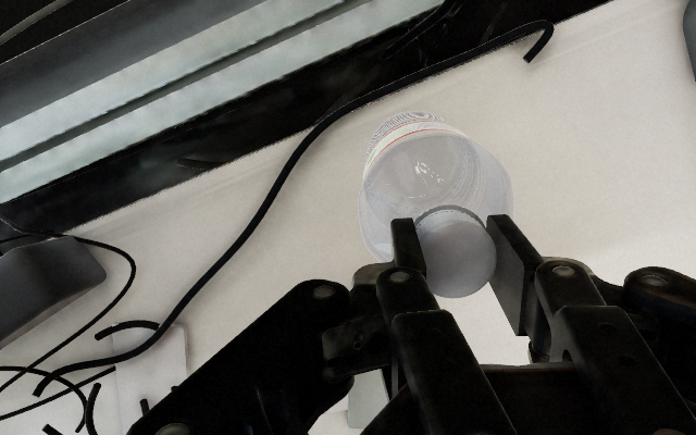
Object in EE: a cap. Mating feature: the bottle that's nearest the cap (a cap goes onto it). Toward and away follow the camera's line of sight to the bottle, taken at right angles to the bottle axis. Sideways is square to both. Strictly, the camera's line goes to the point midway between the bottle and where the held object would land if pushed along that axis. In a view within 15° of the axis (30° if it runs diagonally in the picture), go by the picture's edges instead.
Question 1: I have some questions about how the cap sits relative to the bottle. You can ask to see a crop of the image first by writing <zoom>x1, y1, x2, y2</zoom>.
<zoom>360, 140, 510, 290</zoom>
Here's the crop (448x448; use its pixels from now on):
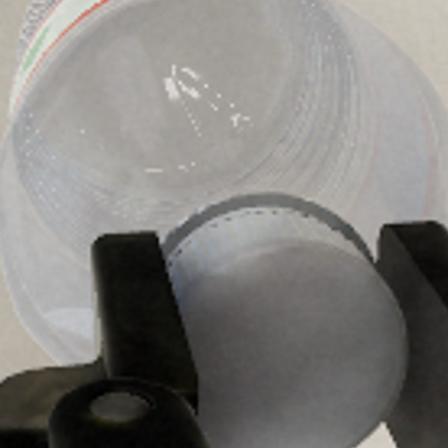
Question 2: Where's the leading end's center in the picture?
[258, 309]
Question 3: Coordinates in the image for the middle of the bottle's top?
[254, 282]
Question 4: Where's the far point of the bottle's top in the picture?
[289, 368]
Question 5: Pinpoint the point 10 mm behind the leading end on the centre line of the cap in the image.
[274, 340]
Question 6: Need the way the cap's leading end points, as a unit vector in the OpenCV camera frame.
[0.01, -0.28, 0.96]
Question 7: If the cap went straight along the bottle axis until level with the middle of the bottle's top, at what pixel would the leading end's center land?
[243, 271]
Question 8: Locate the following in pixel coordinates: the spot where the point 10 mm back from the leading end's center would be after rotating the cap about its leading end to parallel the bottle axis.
[270, 339]
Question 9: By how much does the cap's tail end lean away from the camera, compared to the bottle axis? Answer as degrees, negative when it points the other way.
1.4
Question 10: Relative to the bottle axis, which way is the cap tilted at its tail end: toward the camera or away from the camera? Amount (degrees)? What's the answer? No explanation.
1.4 degrees away
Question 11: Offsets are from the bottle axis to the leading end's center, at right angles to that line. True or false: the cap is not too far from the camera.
True
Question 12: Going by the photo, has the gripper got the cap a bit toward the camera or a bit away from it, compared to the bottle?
A bit toward the camera, 2 mm.
